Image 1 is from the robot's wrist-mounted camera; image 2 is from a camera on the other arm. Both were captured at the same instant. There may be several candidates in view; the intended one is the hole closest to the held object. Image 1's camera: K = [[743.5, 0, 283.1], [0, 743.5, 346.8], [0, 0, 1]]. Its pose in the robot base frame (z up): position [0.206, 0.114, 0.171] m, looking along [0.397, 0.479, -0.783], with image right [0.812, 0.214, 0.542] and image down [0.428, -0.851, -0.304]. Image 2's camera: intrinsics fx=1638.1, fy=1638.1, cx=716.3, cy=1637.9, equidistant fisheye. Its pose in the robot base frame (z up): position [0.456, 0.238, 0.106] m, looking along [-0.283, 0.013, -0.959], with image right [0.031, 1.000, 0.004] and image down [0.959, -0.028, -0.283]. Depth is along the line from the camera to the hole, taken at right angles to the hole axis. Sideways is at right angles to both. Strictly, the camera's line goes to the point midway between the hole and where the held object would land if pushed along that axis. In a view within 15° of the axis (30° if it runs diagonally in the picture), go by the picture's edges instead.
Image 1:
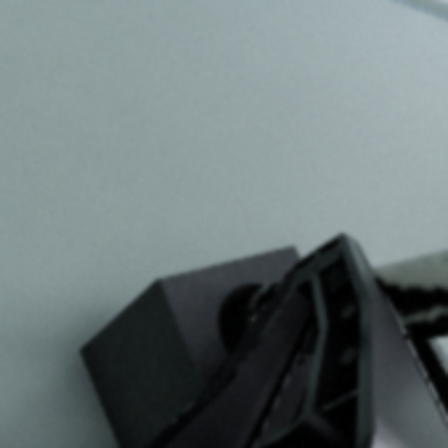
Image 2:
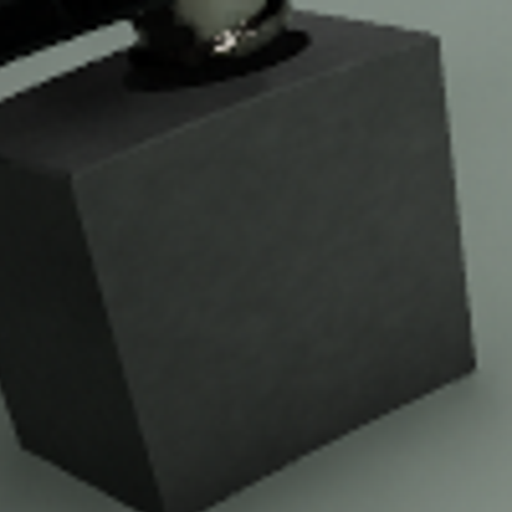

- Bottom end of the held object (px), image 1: (278, 326)
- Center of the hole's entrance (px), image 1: (262, 329)
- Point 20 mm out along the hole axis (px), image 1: (317, 295)
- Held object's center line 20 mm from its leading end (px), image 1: (343, 313)
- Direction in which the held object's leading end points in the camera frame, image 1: [-0.62, 0.10, 0.78]
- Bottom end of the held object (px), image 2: (214, 41)
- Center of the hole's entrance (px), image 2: (215, 58)
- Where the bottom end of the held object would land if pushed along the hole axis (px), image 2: (218, 62)
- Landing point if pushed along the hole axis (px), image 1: (271, 331)
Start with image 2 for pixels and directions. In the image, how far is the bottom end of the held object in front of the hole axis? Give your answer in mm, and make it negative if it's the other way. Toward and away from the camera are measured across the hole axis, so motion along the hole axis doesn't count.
+2.3
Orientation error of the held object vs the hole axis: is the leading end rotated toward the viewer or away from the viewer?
Away
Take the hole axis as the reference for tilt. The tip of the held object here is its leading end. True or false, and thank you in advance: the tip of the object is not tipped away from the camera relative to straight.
False
